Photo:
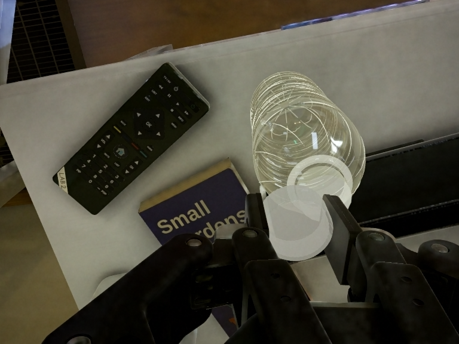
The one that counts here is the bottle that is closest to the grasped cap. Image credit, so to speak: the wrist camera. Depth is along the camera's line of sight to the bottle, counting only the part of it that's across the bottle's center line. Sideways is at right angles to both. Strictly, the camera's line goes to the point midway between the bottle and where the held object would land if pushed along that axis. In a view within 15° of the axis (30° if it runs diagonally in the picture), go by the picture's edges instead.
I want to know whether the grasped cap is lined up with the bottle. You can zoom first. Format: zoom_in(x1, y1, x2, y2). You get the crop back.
zoom_in(190, 60, 420, 290)
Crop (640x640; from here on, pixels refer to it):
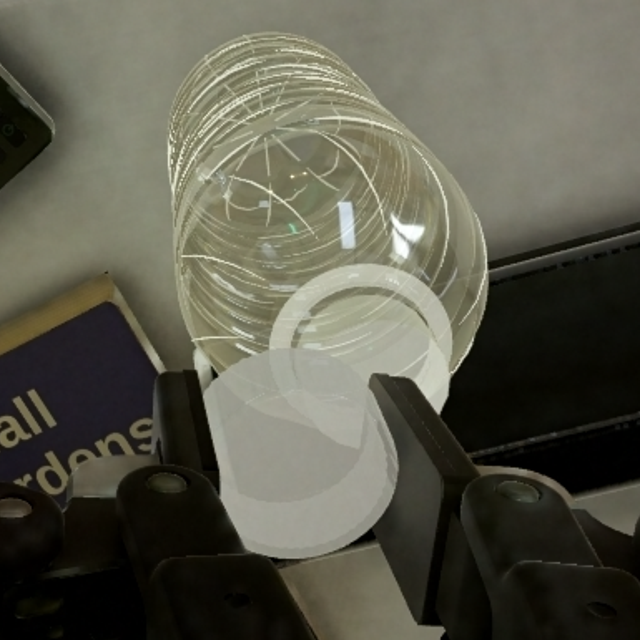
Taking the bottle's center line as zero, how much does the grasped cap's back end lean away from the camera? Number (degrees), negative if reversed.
1
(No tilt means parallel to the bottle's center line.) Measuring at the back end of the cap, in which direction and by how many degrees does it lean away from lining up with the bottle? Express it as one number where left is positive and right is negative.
-2°
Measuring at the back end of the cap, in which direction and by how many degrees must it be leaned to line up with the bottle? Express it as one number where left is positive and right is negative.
+2°
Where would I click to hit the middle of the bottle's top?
(376, 387)
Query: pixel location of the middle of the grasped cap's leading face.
(284, 432)
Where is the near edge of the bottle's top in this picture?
(356, 323)
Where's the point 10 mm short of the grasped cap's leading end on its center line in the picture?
(295, 466)
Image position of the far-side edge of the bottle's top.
(394, 447)
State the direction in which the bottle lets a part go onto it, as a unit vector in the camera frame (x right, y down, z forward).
[0.03, -0.39, 0.92]
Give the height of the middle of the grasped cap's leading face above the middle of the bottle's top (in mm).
14 mm
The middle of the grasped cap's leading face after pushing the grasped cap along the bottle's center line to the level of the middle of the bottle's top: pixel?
(275, 391)
